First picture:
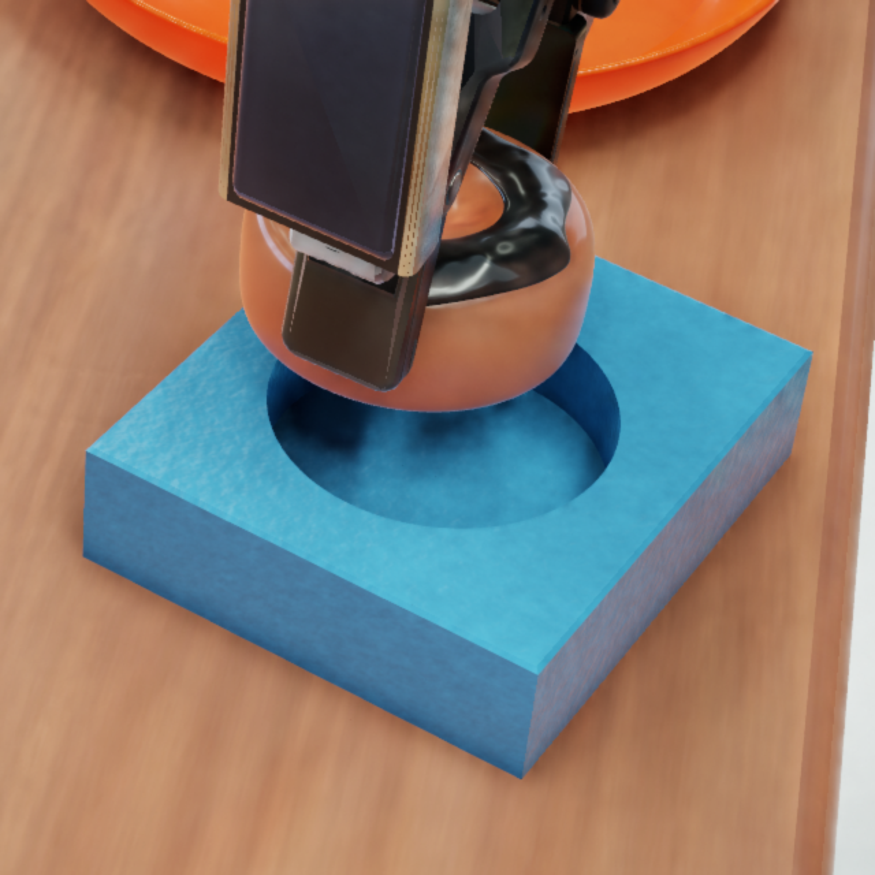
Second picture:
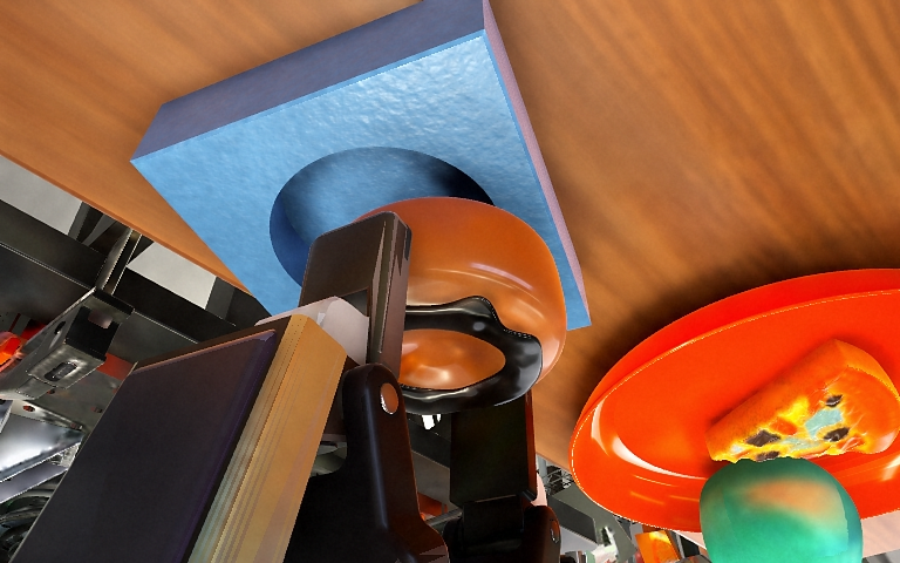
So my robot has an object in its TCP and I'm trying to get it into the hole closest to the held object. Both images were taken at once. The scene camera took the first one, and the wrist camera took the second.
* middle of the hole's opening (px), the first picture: (444, 406)
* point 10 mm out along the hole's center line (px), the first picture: (449, 362)
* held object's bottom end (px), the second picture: (437, 278)
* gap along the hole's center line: 11.0 mm
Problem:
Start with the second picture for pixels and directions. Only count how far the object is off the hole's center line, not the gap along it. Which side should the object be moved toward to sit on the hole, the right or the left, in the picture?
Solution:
left
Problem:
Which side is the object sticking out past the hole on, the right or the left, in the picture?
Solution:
right
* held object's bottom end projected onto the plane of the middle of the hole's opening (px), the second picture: (438, 247)
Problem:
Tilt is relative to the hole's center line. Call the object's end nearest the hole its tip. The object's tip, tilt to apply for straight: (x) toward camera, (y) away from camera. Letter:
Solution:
y
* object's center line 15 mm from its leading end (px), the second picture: (438, 326)
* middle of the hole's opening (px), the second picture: (387, 244)
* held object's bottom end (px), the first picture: (409, 312)
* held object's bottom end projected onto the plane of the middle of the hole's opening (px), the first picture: (404, 360)
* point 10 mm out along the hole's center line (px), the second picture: (384, 271)
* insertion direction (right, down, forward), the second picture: [0.00, -0.73, 0.68]
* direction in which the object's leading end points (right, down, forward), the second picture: [-0.02, -0.77, 0.64]
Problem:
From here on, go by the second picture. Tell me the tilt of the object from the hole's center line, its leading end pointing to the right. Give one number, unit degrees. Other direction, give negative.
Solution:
-2
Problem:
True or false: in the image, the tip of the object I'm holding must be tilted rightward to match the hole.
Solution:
True
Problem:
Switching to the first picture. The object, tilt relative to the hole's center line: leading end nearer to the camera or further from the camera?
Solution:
nearer
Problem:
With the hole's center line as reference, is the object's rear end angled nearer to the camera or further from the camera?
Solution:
further
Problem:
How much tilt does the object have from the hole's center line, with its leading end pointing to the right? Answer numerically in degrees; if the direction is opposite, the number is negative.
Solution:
-1
